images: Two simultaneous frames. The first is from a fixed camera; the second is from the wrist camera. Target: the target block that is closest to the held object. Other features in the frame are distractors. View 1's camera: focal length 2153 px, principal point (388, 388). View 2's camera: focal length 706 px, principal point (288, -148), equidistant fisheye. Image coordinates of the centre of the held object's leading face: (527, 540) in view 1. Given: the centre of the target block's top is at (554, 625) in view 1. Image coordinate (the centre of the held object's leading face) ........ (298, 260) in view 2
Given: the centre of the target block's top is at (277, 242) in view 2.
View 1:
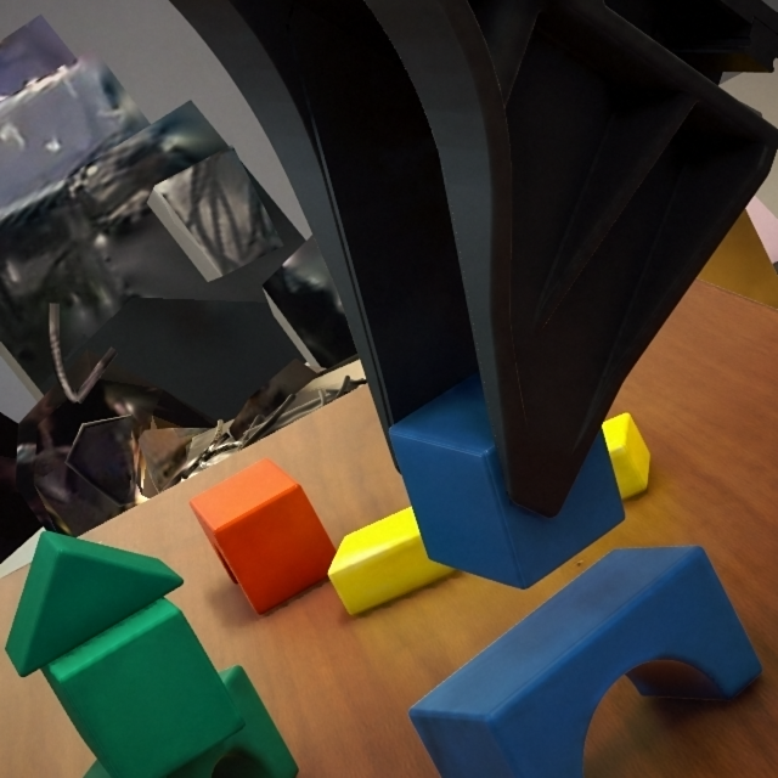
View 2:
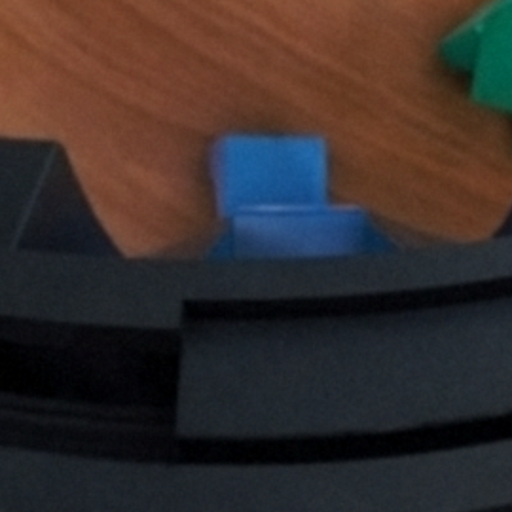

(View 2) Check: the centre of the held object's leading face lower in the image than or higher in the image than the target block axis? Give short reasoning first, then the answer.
Leading end at (298, 260), target block at (277, 242)
Gap along the axis ≈ 16.8 mm
Pushed straight on, it lands at (280, 256)
Its miss has a component of 13.6 px toward the bottom of the picture
Scale that way ≈ 3.55 px/mm
Offset = 13.6 / 3.55 = 3.8 mm
Final answer: Lower
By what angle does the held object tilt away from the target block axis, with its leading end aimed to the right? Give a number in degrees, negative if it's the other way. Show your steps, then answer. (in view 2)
Leading end at (298, 260)
10 mm back along its center line: (298, 265)
If it were straight, that would be at (309, 263)
The difference has a component of 10.8 px to the left
At about 4.16 px/mm, that's 10.8 / 4.16 = 2.6 mm
Its tail end leans asin(2.6 / 10) = 15° that way, so its leading end points to the right
Final answer: 15
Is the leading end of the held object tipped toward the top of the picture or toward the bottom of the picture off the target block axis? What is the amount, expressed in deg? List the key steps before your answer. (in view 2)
Leading end at (298, 260)
10 mm back along its center line: (298, 265)
If it were straight, that would be at (309, 263)
The difference has a component of 1.8 px toward the bottom of the picture
At about 4.08 px/mm, that's 1.8 / 4.08 = 0.4 mm
Its tail end leans asin(0.4 / 10) = 2° that way, so its leading end points toward the top of the picture
Final answer: Up, 2°
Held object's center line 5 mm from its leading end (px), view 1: (520, 517)
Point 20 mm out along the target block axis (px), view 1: (508, 536)
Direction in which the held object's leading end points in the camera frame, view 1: [0.27, 0.88, 0.39]
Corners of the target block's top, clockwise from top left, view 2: (225, 134), (326, 136), (331, 344), (225, 350)
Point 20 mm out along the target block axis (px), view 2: (298, 246)
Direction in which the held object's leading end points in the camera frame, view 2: [0.00, 0.45, 0.90]
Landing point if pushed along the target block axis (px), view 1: (565, 615)
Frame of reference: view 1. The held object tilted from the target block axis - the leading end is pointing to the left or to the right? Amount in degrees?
Left, 10°
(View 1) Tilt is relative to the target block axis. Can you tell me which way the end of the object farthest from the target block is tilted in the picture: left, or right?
Right
